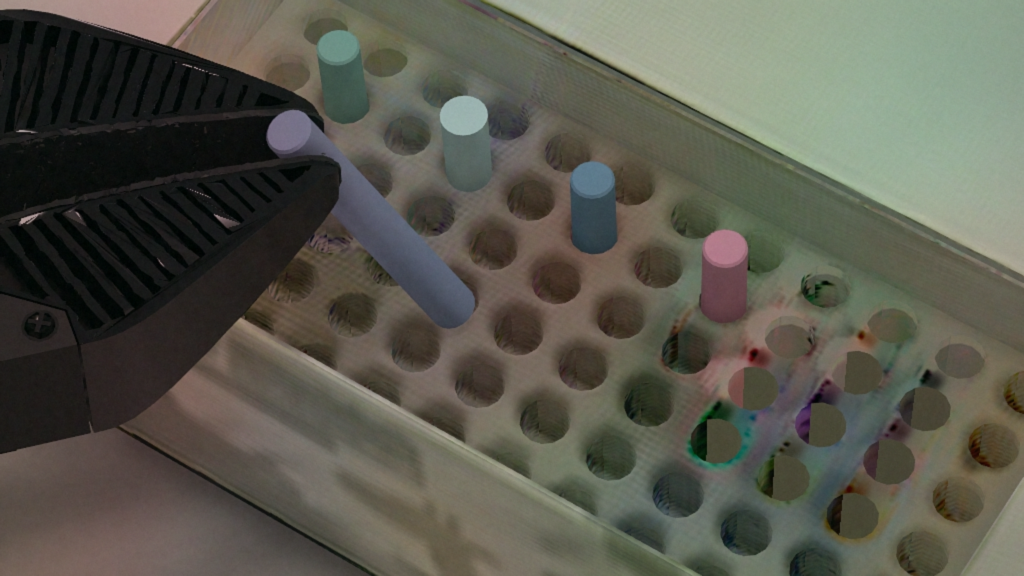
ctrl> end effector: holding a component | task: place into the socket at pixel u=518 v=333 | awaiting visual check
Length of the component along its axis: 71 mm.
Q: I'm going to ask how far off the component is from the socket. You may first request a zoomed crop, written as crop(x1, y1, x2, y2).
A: crop(340, 170, 610, 440)
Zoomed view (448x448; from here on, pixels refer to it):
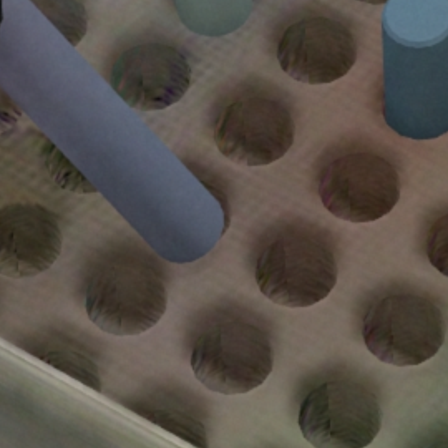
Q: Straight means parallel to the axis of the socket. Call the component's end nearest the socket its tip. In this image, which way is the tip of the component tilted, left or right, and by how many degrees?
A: Right, 19 degrees
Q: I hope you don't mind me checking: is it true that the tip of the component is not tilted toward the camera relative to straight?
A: Yes
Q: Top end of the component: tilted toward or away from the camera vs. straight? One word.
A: toward
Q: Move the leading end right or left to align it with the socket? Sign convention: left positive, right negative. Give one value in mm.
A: -11.3
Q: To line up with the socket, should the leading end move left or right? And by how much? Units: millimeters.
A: Right, 11.3 mm
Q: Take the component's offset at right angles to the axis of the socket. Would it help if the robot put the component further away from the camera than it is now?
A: No
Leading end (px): (186,226)
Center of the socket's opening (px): (296,272)
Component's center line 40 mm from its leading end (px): (38,68)
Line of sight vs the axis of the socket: 31°
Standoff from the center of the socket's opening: 2.6 mm
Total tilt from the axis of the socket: 20°
